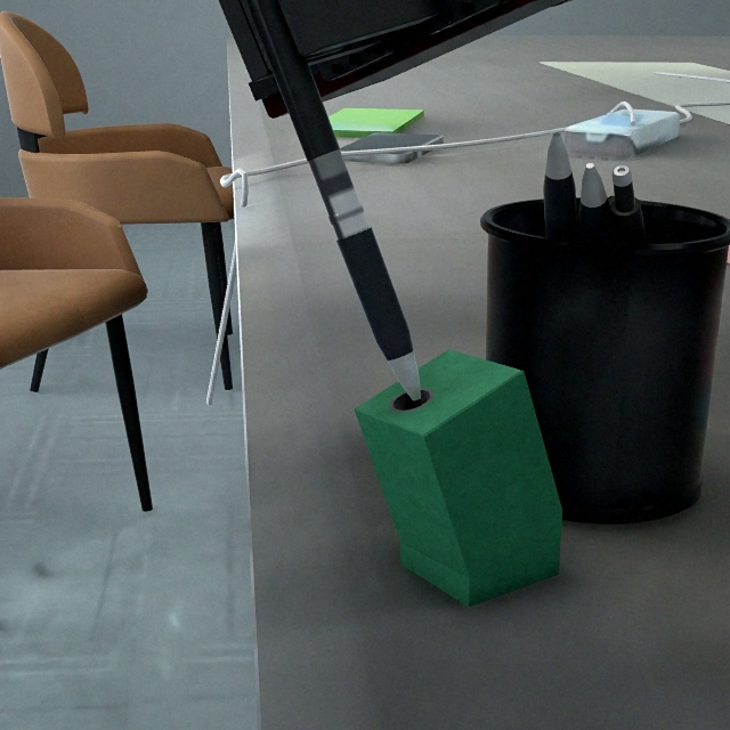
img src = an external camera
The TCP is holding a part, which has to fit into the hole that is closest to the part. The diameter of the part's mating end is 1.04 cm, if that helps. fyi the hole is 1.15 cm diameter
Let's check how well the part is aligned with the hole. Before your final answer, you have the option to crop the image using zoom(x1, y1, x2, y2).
zoom(330, 280, 510, 460)
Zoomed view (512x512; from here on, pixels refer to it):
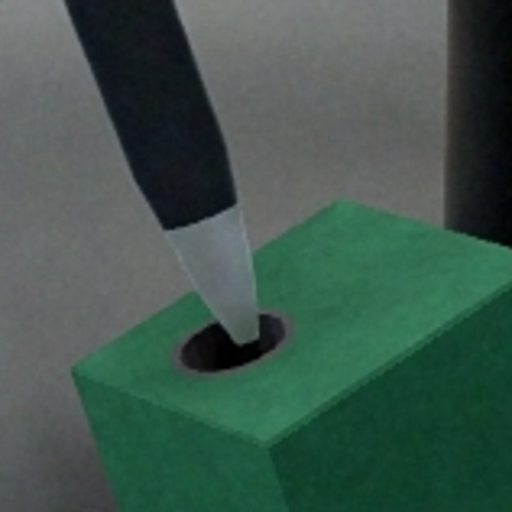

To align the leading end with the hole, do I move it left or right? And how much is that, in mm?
1.6 mm left

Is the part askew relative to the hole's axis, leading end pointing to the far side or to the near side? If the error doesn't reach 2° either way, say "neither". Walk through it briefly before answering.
If it were straight, the part would be seen about 63° from end-on
It's seen about 80° from end-on
Its back end leans 80 - 63 = 17° to the far side, so its leading end points to the near side
=> near side

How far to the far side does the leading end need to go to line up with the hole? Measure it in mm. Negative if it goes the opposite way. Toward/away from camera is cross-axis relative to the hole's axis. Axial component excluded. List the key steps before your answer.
Leading end at [248, 340], hole at [232, 342]
Gap along the axis ≈ 2.0 mm
Pushed straight in, it lands at [253, 356]
Its miss has a component of 19.8 px to the near side
Scale that way ≈ 4.32 px/mm
Offset = 19.8 / 4.32 = 4.6 mm
=> +4.6

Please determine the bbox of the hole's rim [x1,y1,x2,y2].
[179, 314, 286, 371]

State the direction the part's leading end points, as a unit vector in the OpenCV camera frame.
[0.36, 0.92, 0.13]

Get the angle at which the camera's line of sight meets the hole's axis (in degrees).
63

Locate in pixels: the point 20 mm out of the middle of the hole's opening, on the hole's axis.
[179, 177]

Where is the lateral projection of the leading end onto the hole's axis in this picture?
[227, 326]

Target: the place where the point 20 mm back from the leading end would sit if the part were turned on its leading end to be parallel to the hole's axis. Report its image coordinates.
[194, 172]
